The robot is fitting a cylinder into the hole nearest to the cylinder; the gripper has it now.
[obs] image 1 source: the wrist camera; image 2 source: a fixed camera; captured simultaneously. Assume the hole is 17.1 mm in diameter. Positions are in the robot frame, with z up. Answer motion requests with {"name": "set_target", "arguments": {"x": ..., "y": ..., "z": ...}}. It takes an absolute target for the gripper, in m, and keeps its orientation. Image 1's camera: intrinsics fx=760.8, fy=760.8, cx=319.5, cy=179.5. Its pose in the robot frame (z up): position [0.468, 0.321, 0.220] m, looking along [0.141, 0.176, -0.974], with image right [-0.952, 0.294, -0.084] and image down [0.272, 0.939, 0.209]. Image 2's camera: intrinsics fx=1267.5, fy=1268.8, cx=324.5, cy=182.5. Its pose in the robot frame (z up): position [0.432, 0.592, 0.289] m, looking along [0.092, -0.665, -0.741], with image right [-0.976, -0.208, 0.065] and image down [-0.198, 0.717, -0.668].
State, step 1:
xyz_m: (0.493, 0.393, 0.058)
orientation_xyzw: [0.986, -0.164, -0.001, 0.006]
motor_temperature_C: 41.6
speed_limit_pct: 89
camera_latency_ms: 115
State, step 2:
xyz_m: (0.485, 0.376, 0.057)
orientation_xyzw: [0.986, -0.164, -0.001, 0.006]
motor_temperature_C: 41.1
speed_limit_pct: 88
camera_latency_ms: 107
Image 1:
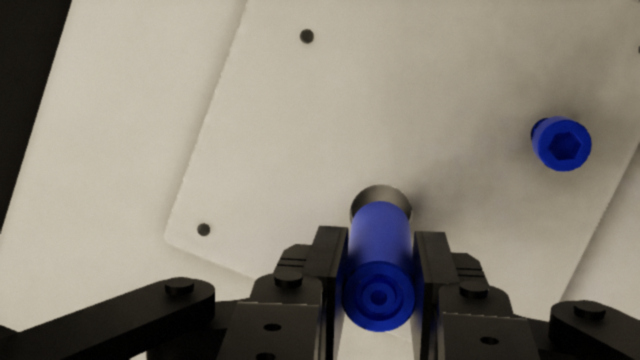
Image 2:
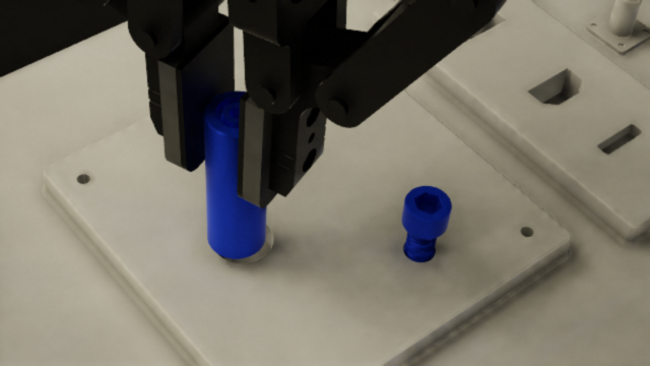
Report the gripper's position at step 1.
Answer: (0.493, 0.393, 0.058)
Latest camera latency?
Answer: 107 ms
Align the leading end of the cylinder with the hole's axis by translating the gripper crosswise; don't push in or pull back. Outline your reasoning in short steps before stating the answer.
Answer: Now at (0.485, 0.376, 0.057)
Move by (-0.001, -0.003, 0.000)
x: 0.485 - 0.001 = 0.484
y: 0.376 - 0.003 = 0.373
z: 0.057 + 0.000 = 0.057
=> {"name": "set_target", "arguments": {"x": 0.484, "y": 0.373, "z": 0.057}}
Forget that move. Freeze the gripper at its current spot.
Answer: {"name": "set_target", "arguments": {"x": 0.485, "y": 0.376, "z": 0.057}}
